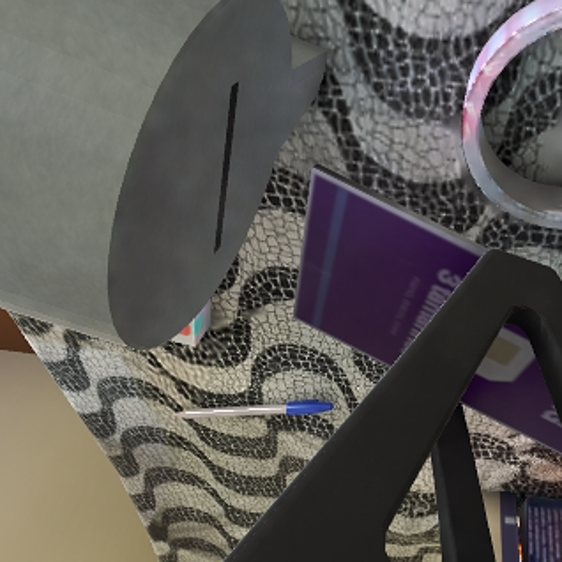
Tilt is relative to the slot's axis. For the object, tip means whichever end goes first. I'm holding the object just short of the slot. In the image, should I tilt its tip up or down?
Down
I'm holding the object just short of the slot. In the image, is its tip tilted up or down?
Up
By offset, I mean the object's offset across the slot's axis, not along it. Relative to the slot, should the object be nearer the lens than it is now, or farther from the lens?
Farther
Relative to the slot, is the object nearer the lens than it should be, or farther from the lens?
Nearer
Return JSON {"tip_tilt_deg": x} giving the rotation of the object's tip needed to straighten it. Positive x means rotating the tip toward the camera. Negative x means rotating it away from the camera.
{"tip_tilt_deg": 9}
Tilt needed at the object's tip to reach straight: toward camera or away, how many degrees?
Toward, 9°
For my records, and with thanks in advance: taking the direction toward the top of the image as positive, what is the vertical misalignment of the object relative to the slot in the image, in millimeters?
-12 mm
